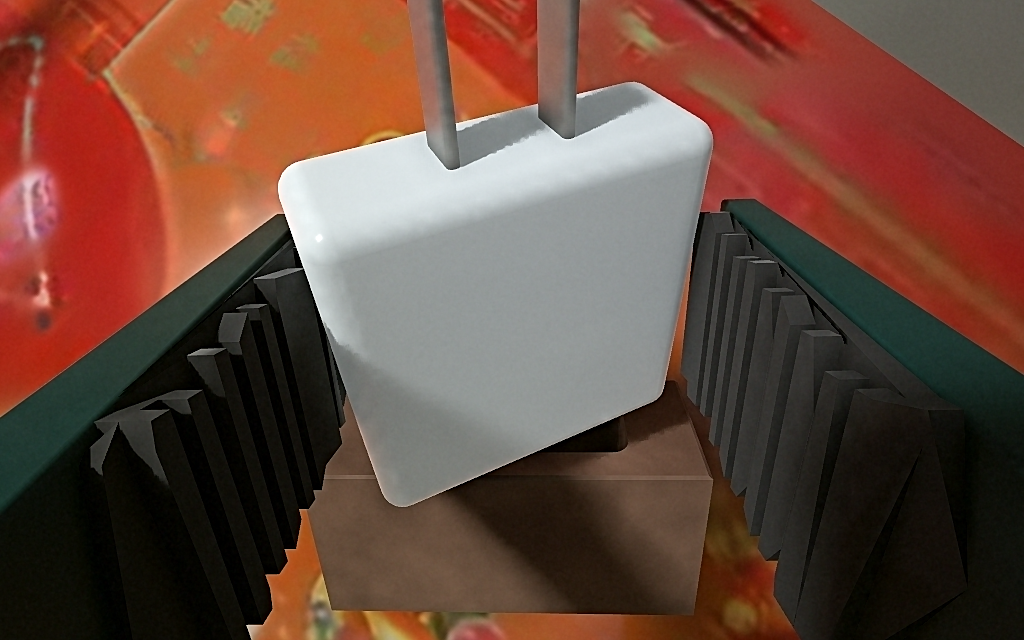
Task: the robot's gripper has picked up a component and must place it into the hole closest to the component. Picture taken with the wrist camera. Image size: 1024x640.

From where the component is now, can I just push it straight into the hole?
Not yet. Swing the component's tail end 16 degrees to the far side, pivoting on its leading end. Twist it 27 degrees clockwise, as seen from its tail end. Move the component 3.1 mm left and 14.0 mm to the far side. Then push it straight in.
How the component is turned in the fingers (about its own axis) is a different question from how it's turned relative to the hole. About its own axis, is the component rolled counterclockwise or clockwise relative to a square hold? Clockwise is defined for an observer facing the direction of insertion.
counterclockwise
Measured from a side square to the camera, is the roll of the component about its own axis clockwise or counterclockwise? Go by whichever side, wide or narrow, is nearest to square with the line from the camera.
counterclockwise
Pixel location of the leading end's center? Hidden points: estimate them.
(516, 418)
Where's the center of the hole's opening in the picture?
(498, 421)
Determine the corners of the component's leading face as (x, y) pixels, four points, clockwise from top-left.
(365, 434), (610, 340), (664, 402), (395, 518)
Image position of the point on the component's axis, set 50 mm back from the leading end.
(499, 97)
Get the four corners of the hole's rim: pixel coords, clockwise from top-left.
(385, 395), (618, 393), (630, 452), (362, 452)
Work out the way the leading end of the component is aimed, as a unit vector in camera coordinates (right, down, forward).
[0.04, 0.73, 0.68]
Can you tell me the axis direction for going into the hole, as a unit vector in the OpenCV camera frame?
[0.04, 0.89, 0.45]
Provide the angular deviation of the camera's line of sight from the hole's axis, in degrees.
54 degrees
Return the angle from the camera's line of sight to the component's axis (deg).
38 degrees
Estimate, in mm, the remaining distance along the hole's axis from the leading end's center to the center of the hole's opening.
10.7 mm
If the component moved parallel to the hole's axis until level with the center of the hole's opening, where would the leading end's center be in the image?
(518, 472)
